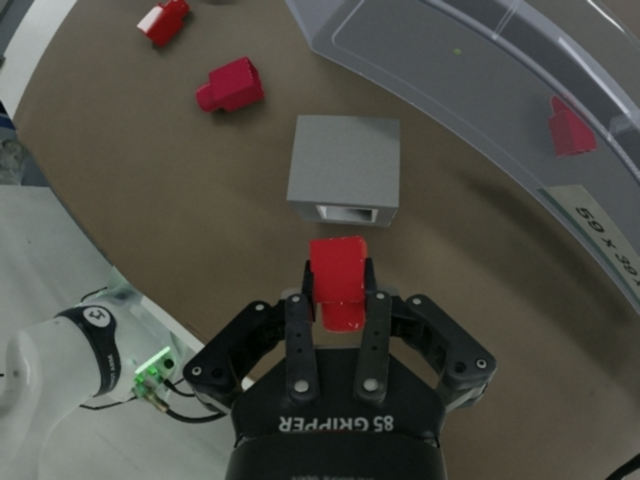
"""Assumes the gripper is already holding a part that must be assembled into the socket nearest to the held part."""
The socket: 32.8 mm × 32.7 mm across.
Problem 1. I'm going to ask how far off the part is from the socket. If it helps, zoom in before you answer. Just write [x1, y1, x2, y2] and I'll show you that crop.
[190, 190, 410, 410]
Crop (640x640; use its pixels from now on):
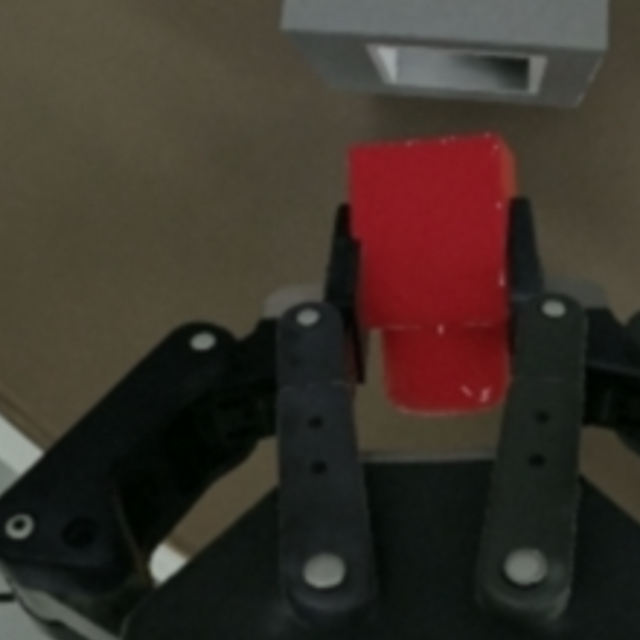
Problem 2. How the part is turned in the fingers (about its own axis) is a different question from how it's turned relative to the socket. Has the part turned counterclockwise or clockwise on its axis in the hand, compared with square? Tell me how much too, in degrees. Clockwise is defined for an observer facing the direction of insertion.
Counterclockwise, 9°
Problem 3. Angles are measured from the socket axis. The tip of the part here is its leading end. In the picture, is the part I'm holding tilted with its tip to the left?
Yes
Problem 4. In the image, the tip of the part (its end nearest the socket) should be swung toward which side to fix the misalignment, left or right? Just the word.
right
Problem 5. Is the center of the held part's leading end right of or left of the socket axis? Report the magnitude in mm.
Left, 3.6 mm
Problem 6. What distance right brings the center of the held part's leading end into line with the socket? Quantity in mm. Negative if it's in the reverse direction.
3.6
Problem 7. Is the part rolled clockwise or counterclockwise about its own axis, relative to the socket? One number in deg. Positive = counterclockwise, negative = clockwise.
8
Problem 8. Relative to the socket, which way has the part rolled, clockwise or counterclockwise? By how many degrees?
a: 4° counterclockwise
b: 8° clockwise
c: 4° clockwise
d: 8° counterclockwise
d
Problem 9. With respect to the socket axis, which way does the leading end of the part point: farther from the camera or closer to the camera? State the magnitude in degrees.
Farther, 2°
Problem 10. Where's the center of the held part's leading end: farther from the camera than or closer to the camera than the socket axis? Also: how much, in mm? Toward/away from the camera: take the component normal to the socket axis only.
Can't tell exactly from this view: probably between 8.0 mm closer and 4.0 mm farther. A closer look or another angle would help.
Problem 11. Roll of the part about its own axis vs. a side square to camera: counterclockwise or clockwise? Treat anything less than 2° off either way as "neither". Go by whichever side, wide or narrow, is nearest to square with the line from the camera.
Counterclockwise
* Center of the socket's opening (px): (458, 71)
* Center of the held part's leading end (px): (435, 151)
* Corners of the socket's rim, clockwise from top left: (377, 47), (535, 58), (528, 92), (393, 82)
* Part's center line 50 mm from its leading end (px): (446, 378)
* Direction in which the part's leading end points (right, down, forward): [-0.04, -0.98, 0.18]
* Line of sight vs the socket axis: 77°
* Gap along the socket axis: 18.1 mm
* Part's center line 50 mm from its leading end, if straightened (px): (414, 377)
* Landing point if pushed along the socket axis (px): (442, 72)
